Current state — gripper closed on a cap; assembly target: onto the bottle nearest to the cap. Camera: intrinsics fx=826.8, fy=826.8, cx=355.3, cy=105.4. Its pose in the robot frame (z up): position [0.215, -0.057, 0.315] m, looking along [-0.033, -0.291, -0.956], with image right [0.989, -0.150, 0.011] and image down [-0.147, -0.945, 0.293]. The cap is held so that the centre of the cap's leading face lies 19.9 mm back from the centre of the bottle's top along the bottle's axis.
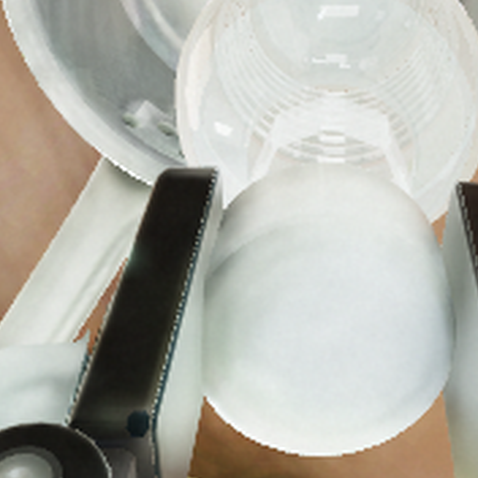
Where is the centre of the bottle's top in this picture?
[329, 198]

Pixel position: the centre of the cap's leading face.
[323, 272]

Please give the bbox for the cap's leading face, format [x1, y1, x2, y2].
[203, 160, 441, 376]

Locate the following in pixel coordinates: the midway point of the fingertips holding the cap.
[326, 233]

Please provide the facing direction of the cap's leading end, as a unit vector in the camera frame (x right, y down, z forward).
[-0.03, -0.27, 0.96]

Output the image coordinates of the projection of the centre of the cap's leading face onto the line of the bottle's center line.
[326, 261]

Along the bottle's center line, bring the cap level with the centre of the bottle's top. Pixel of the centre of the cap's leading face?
[326, 207]

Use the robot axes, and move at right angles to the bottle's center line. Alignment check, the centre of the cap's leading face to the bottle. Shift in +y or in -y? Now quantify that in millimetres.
+y, 1.5 mm

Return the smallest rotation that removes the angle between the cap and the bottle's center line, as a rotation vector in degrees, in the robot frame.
[1, -1, 0]

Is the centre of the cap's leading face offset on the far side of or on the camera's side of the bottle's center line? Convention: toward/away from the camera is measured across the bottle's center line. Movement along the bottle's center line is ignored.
far side

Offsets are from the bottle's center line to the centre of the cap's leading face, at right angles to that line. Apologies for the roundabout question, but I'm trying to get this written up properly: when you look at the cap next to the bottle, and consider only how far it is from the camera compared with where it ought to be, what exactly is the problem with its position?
It's too far from the camera

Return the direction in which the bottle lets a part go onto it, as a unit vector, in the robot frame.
[0.00, 0.00, -1.00]

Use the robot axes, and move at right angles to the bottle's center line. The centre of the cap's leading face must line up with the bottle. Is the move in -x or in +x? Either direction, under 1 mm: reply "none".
none
